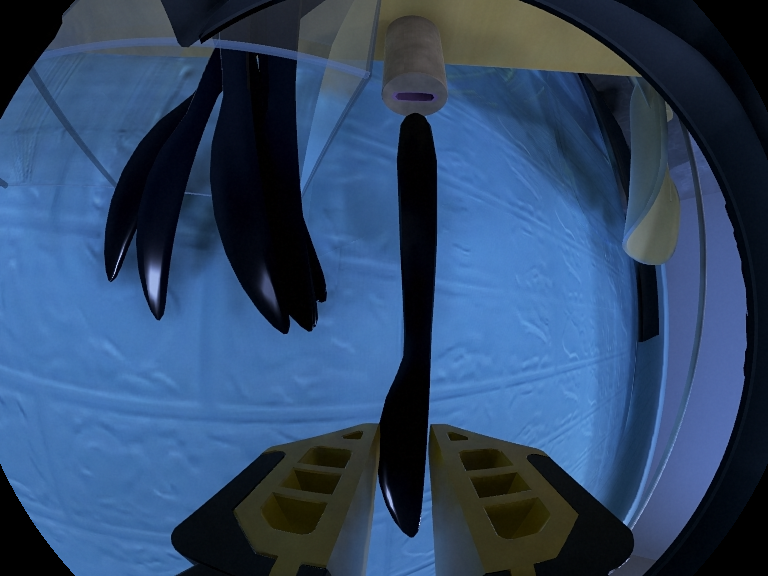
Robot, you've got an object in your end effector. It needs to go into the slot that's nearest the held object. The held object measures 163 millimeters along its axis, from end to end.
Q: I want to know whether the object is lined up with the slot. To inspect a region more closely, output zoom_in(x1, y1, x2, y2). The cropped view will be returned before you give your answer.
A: zoom_in(320, 20, 530, 230)
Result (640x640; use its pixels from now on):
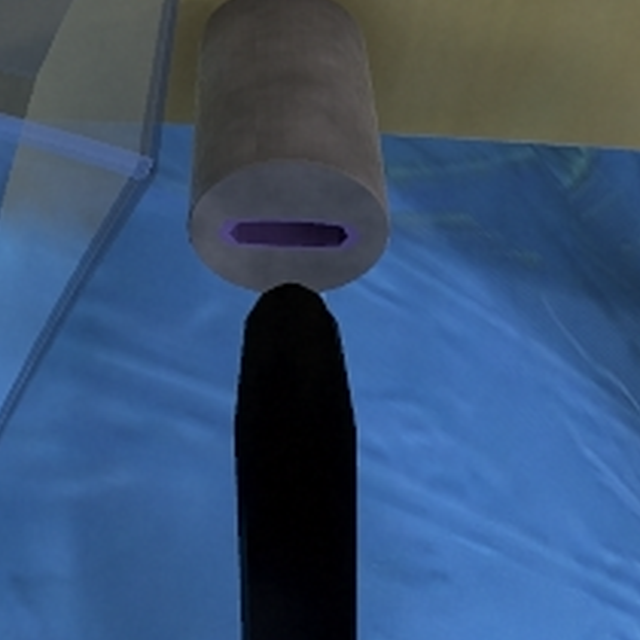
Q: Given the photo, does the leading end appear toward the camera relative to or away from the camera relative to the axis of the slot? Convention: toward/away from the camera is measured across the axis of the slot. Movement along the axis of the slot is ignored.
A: toward
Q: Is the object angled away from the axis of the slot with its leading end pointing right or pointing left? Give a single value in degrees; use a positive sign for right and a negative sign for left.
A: +0.6
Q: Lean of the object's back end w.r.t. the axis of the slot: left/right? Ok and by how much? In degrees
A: left, 0.6°
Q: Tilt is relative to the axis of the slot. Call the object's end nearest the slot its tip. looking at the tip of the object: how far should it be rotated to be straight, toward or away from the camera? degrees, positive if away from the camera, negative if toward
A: +4.2°
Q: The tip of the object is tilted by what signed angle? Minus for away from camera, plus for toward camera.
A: +4.2°
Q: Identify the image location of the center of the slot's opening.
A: (289, 234)
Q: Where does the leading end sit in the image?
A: (291, 289)
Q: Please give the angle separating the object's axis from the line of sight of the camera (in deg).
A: 52.5°
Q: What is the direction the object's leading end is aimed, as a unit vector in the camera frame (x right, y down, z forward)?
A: [0.04, -1.00, 0.06]
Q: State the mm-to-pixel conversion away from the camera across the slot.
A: 4.9
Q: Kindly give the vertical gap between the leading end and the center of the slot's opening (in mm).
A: 16 mm
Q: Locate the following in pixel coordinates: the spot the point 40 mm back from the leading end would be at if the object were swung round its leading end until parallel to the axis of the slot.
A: (294, 578)
